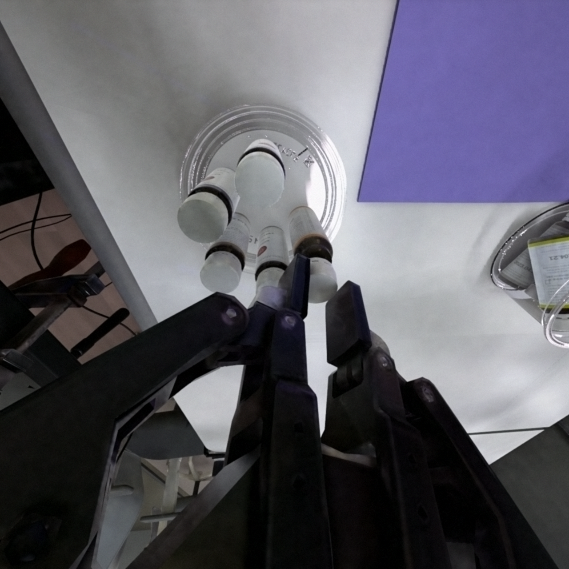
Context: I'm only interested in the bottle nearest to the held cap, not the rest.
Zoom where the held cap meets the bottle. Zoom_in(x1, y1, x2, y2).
zoom_in(260, 230, 360, 330)
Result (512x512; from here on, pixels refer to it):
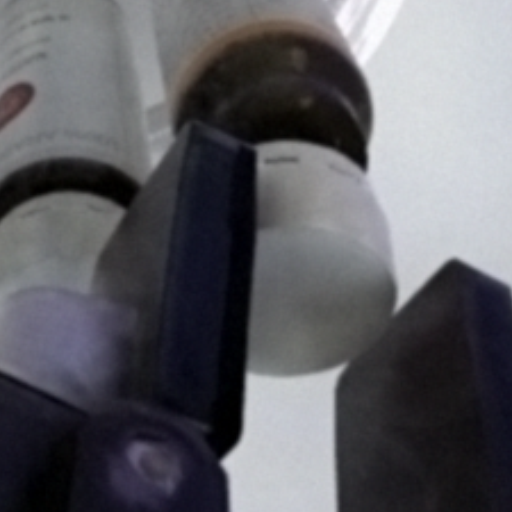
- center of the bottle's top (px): (287, 171)
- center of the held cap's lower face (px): (280, 218)
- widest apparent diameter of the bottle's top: 164 px
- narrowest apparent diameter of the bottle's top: 136 px
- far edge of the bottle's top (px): (307, 234)
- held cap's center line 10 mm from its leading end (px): (286, 283)
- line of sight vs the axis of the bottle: 32.8°
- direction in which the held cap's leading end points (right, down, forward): [0.04, -0.68, 0.73]
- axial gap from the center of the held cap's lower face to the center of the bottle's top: 9 mm
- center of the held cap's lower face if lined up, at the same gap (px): (301, 212)
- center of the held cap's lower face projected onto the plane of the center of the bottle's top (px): (268, 177)
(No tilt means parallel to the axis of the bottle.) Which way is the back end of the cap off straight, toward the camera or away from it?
Away from the camera, by 4.7°.
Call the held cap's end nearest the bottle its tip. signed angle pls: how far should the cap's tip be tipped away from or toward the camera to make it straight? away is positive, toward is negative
+4.7°
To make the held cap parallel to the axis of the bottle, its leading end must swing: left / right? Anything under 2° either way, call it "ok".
left
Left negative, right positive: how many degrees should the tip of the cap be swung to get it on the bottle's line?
-7.6°
